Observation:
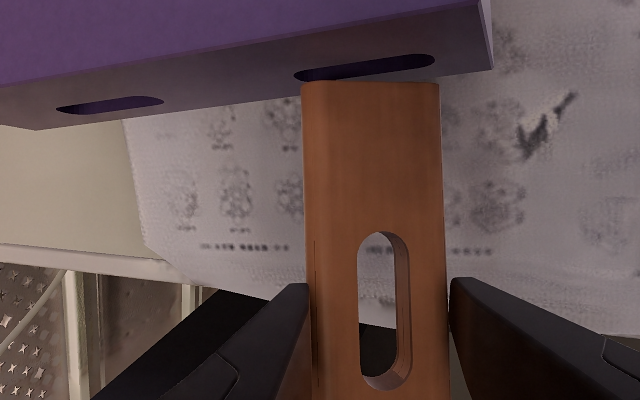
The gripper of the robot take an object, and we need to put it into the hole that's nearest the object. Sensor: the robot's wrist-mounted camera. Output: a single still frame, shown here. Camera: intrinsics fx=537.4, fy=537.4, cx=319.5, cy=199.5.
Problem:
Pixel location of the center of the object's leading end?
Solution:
[370, 87]
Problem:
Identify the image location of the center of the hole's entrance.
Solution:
[362, 69]
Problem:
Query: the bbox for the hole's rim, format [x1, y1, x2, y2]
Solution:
[293, 53, 434, 82]
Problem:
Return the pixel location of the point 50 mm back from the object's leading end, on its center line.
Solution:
[378, 334]
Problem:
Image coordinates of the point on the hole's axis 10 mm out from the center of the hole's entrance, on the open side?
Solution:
[364, 117]
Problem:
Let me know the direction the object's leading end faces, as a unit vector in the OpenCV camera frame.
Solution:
[-0.03, -1.00, 0.04]
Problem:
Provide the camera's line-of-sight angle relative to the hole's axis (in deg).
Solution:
74°
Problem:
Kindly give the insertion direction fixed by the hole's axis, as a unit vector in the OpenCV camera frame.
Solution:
[-0.04, -1.00, 0.05]
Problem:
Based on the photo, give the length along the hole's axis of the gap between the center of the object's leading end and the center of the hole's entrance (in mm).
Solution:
4.0 mm
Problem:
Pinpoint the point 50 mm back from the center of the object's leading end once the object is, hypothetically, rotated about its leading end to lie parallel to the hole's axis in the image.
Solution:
[382, 334]
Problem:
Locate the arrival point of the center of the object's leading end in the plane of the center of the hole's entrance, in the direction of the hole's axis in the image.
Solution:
[369, 68]
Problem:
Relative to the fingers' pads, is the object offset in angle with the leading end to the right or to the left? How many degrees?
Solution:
0°
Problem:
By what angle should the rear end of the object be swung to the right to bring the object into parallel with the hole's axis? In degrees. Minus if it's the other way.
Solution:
+1
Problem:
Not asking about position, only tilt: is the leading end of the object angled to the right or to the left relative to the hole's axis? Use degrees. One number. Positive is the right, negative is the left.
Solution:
+1
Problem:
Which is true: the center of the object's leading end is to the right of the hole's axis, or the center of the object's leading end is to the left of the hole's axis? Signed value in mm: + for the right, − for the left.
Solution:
+1.6
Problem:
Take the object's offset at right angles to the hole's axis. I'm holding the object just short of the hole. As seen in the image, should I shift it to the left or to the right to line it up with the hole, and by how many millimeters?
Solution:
To the left, 1.6 mm
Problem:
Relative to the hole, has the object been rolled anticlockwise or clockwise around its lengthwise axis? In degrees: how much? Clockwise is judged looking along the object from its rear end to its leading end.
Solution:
clockwise, 31°
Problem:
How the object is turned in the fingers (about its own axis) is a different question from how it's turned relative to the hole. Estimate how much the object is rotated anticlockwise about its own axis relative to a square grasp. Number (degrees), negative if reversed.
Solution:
-10
